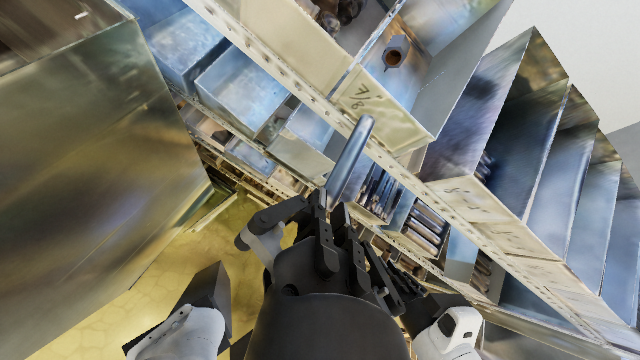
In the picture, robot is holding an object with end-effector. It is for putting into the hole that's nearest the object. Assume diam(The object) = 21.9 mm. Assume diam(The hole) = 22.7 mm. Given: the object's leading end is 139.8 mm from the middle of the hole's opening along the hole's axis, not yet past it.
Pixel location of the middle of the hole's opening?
(393,57)
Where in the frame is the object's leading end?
(368,119)
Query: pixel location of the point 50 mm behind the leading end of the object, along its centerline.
(351,151)
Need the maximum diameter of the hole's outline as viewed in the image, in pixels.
16 px
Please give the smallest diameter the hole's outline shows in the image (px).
14 px
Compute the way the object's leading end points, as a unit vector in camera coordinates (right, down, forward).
[0.45, -0.86, 0.23]
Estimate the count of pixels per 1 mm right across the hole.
0.6
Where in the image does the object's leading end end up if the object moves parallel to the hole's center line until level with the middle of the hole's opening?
(394,54)
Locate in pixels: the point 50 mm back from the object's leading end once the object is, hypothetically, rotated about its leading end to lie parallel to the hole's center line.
(355,150)
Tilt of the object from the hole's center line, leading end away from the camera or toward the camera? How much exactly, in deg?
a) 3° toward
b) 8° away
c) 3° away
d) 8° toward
d
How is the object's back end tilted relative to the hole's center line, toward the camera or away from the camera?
Away
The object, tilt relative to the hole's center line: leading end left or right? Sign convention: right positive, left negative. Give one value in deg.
4
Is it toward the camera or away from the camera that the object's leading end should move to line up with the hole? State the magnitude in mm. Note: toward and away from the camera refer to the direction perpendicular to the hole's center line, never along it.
Away, 6 mm
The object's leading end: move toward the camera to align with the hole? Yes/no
No
